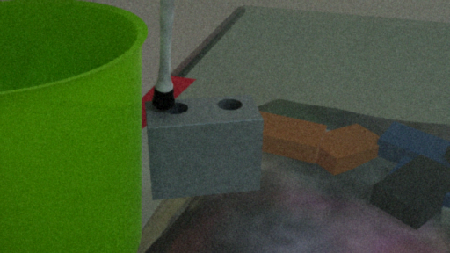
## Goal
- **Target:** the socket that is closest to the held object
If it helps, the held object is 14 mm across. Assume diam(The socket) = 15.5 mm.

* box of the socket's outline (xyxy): [162, 102, 188, 114]
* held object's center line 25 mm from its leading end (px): [164, 70]
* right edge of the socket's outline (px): [188, 107]
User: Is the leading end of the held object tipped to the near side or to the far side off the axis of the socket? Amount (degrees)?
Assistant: 14° to the far side
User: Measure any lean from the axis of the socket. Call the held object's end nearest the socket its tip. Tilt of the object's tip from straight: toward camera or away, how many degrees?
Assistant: Away, 14°
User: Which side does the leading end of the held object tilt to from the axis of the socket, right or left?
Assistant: left
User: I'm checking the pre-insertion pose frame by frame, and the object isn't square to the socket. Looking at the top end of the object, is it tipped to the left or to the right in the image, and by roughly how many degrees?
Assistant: To the right, about 4°
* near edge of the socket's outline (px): [176, 114]
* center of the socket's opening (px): [175, 108]
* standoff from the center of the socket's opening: 0.3 cm
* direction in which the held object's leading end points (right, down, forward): [-0.11, 0.73, 0.68]
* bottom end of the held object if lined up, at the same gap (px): [175, 103]
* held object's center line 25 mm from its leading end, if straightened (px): [161, 65]
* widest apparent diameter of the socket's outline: 25 px
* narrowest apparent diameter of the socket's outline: 11 px
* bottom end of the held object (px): [163, 103]
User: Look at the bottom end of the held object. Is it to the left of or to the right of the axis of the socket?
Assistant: left
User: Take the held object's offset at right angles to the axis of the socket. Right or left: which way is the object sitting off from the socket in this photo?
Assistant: left
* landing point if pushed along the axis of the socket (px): [163, 107]
